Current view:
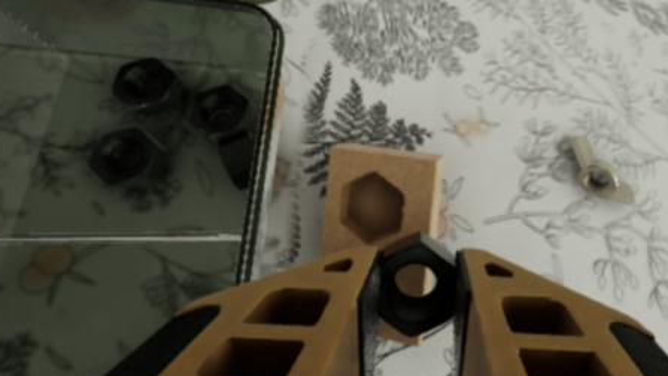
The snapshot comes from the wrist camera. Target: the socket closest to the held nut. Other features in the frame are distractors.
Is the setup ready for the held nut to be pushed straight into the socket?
No. Swing the held nut's rear end 11.6 degrees left and 4.6 degrees toward the bottom of the picture, pivoting on its leading end. Shift the held nut 19 mm left and 9 mm toward the top of the picture. Then guide it straight in.
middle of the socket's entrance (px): (371,207)
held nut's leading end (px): (416,273)
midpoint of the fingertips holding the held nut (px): (417,263)
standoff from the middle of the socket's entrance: 21 mm
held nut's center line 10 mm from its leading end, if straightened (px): (405,293)
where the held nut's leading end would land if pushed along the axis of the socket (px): (433,241)
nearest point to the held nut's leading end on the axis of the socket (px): (341,230)
